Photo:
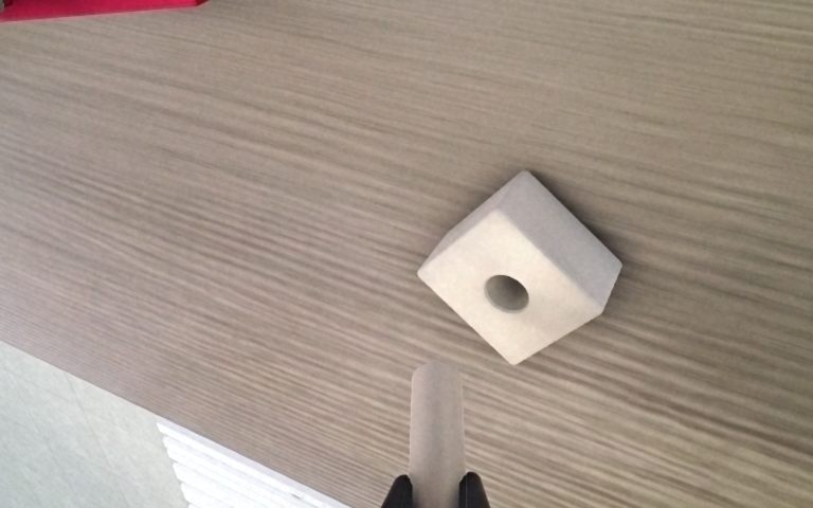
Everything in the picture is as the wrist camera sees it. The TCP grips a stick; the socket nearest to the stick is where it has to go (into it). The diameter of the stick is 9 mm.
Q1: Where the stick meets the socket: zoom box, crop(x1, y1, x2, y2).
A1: crop(270, 188, 590, 508)
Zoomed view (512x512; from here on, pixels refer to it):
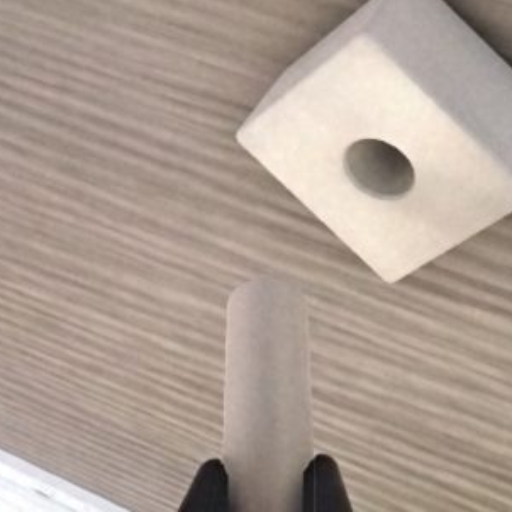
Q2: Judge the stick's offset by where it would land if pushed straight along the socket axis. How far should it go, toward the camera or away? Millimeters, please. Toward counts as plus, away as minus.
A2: +1.1 mm
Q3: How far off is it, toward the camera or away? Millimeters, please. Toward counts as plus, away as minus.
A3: -1.1 mm
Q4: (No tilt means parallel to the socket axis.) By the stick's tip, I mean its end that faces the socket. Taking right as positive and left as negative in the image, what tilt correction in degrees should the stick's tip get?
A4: 24°
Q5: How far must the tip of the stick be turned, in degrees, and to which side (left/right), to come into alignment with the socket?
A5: 24 degrees, right
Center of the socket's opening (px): (377, 171)
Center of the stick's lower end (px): (267, 303)
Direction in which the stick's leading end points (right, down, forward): [0.03, -0.63, 0.78]
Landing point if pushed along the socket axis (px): (355, 164)
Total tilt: 26 degrees
